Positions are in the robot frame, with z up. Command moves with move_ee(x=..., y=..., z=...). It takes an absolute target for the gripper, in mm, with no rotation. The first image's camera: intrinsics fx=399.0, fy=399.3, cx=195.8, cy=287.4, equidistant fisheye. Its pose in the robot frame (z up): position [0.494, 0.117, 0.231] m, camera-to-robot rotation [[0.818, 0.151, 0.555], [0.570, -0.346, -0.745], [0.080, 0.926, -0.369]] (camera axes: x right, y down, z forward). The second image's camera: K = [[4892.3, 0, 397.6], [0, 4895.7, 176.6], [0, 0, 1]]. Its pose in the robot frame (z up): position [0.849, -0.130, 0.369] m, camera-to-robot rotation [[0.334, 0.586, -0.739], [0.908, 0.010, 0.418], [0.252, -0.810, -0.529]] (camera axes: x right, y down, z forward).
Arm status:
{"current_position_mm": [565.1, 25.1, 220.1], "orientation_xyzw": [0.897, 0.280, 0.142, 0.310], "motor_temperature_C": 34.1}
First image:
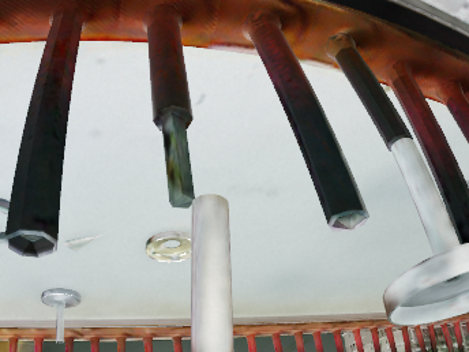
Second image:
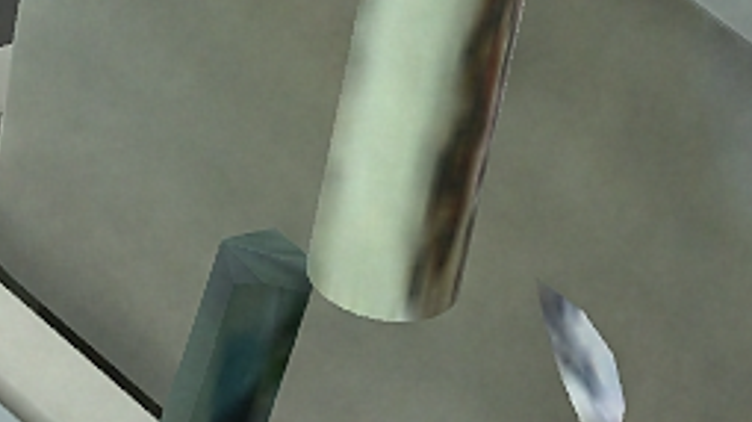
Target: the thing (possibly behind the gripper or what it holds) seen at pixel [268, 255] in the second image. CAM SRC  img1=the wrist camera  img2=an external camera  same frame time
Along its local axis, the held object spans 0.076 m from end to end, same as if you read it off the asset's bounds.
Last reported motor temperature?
34.1 C

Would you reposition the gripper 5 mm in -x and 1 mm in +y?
move_ee(x=560.1, y=26.1, z=220.1)

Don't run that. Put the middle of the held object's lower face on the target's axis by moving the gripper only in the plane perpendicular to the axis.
move_ee(x=558.7, y=18.1, z=220.1)
